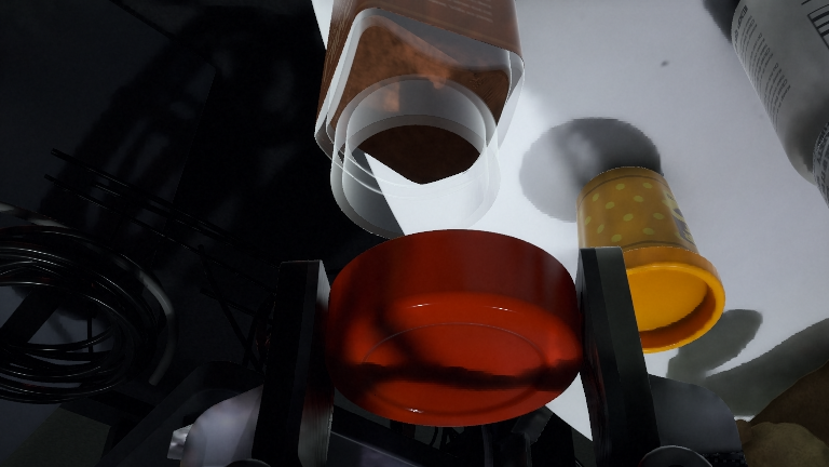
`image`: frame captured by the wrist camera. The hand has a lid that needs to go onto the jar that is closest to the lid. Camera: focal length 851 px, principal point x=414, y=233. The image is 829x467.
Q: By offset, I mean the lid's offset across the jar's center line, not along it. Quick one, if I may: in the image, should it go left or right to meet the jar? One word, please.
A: left

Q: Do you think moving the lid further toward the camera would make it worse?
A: Yes

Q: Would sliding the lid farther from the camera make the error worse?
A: No

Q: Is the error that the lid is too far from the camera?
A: No

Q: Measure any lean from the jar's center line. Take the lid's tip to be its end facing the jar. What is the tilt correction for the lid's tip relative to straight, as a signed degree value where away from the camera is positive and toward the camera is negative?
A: +6°
